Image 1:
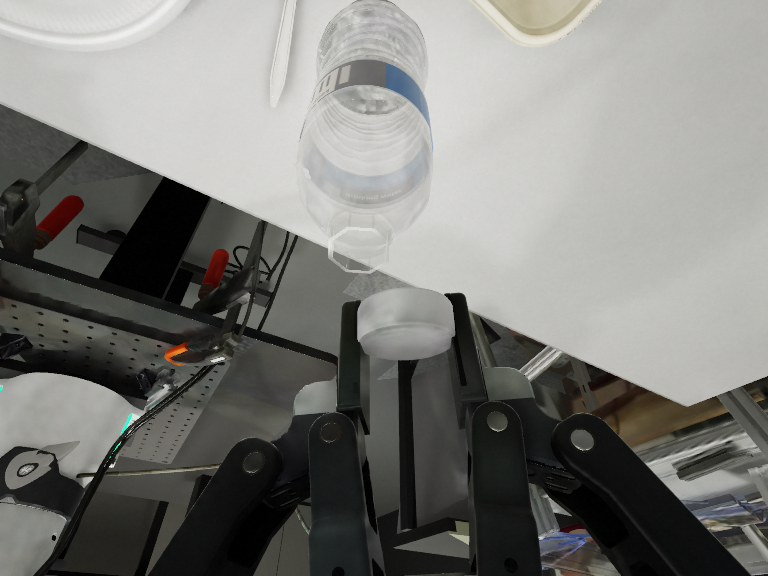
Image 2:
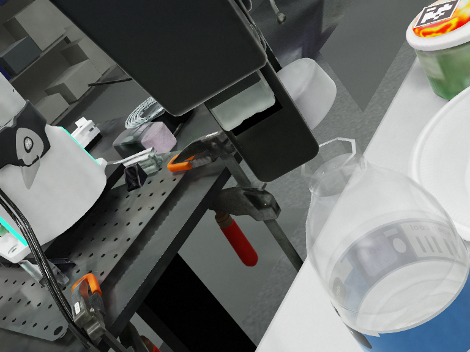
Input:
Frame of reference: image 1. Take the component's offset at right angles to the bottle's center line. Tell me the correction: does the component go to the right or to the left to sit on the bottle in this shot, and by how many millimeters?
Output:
To the left, 15 millimeters
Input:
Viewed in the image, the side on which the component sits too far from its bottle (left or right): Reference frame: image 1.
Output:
Right
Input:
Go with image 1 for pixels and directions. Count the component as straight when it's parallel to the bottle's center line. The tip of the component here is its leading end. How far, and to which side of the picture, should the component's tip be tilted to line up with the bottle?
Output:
2.3° to the right
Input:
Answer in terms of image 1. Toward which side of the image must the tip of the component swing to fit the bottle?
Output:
Right
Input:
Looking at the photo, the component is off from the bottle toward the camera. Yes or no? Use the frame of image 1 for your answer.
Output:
Yes
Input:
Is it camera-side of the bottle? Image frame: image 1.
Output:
Yes.
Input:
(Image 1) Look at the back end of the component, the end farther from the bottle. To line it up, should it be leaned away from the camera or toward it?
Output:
Toward it
